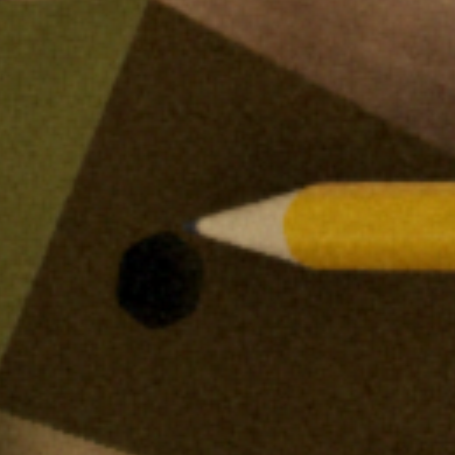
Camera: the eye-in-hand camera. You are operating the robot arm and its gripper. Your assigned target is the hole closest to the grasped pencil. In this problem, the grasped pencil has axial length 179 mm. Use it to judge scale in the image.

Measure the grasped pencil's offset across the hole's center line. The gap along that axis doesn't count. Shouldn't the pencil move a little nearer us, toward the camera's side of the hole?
No
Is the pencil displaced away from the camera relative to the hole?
No
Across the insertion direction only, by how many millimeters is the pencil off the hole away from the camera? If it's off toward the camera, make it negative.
-2.3 mm
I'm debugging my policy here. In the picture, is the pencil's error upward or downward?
Upward
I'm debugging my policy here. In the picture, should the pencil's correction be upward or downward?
Downward
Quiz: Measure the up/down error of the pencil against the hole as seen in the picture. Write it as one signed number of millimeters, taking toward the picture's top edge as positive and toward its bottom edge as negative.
+5.1 mm
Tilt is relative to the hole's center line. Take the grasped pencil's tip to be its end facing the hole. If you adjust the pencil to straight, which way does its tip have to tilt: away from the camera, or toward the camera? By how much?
Away from the camera, 3 degrees
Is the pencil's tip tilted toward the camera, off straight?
Yes.
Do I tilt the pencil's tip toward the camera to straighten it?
No.
